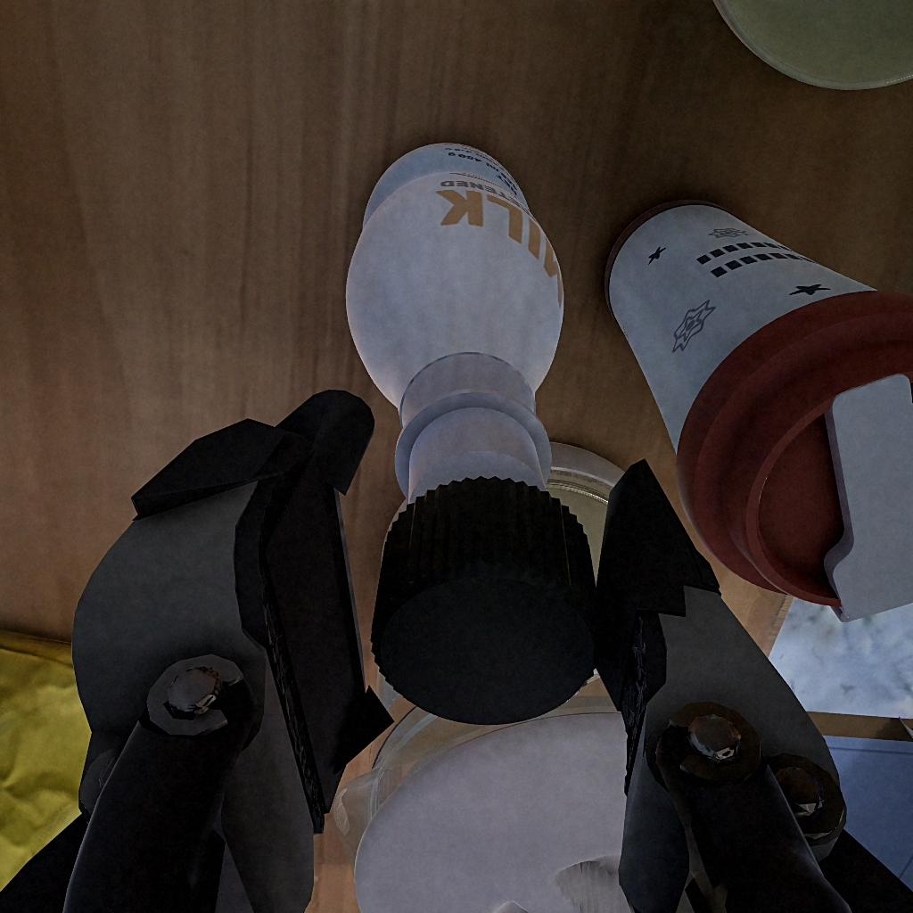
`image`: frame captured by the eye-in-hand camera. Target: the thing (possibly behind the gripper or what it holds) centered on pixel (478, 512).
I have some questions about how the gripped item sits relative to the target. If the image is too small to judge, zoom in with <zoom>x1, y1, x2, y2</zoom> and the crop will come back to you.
<zoom>220, 280, 670, 730</zoom>
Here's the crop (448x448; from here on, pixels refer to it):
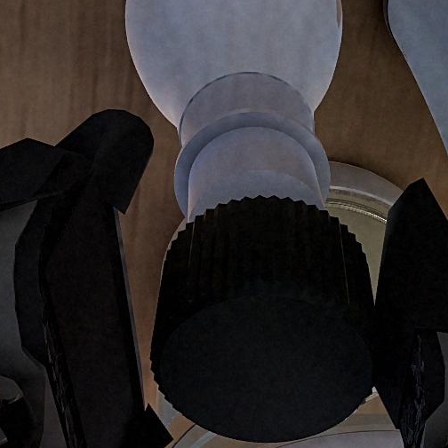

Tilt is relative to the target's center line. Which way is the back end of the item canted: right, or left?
It's canted left.

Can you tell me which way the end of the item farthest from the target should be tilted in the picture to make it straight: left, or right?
Right

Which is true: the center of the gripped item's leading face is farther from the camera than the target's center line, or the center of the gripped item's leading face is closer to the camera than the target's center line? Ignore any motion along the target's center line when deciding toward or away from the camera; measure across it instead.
Closer

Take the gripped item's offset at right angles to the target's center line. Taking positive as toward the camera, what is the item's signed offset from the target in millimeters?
+8 mm

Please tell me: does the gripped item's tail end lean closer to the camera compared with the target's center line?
No
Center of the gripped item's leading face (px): (265, 277)
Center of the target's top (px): (257, 231)
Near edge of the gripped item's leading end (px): (255, 195)
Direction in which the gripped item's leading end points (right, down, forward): [0.03, -0.56, 0.83]
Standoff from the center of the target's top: 25 mm
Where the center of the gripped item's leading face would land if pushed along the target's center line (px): (255, 194)
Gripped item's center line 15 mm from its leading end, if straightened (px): (273, 343)
